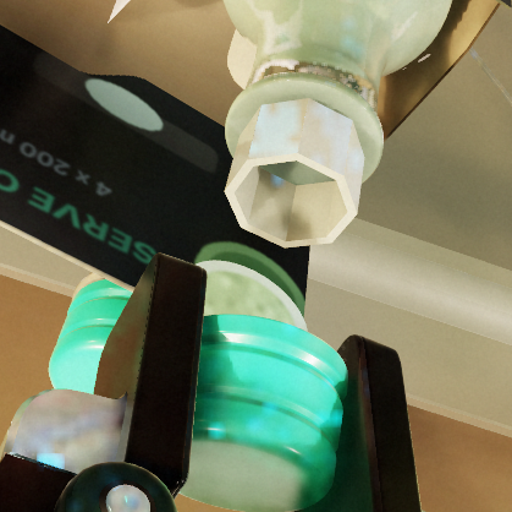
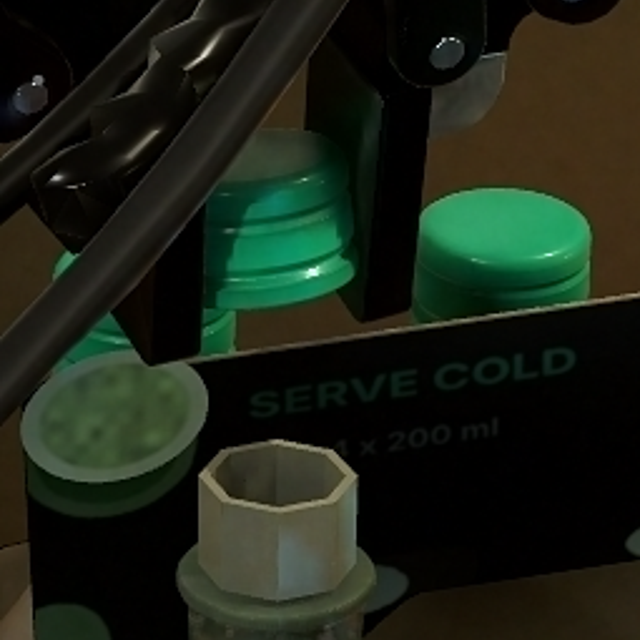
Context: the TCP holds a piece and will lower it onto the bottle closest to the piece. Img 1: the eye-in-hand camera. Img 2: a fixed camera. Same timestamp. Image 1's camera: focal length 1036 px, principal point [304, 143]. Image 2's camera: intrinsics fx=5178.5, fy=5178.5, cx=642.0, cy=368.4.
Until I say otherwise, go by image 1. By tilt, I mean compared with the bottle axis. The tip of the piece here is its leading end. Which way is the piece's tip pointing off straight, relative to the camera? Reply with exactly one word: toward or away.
toward

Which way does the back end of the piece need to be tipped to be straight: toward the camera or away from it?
The back end needs to be tipped toward the camera.

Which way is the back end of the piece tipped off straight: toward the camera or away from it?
The back end is tipped away from the camera.

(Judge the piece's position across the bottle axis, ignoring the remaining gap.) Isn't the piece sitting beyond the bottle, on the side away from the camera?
Yes

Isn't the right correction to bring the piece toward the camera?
Yes
